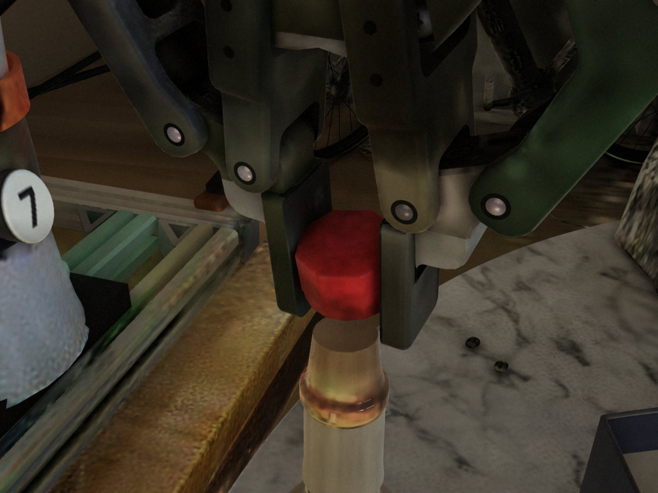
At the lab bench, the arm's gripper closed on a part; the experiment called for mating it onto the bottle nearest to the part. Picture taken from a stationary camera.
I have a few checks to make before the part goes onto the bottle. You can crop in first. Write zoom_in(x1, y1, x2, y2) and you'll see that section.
zoom_in(250, 220, 500, 470)
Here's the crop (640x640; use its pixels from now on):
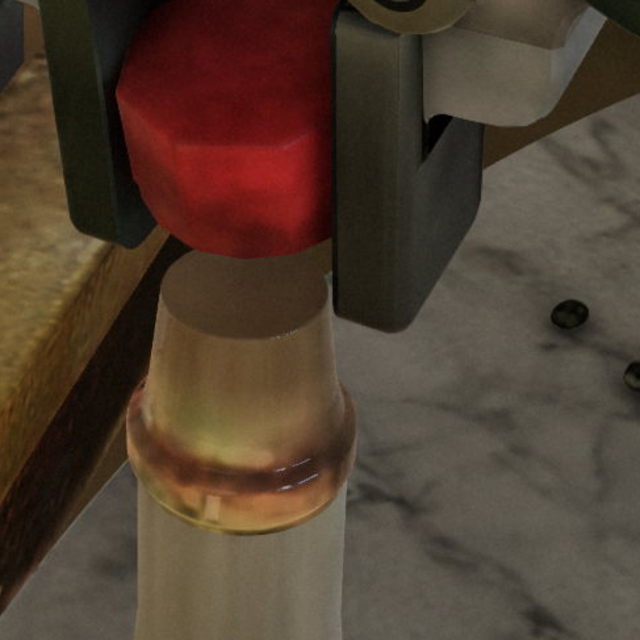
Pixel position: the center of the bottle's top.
(244, 287)
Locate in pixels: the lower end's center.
(262, 163)
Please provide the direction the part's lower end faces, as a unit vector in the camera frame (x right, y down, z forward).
[0.12, 0.72, 0.68]
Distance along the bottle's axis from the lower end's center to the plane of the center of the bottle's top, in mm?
21.9 mm
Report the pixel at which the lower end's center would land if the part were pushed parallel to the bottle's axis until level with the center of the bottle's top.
(258, 340)
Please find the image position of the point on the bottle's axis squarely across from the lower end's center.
(247, 114)
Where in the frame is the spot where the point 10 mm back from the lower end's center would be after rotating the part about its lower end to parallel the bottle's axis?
(264, 74)
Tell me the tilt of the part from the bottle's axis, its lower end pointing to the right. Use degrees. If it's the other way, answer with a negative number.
6
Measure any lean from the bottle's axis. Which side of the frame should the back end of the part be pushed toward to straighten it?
Right
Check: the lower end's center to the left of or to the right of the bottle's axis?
right
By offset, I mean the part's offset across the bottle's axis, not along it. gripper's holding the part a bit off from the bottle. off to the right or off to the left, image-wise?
to the right
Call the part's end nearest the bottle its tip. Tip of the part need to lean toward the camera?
Yes
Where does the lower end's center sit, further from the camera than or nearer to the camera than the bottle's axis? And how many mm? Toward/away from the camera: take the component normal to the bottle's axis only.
nearer, 9.1 mm
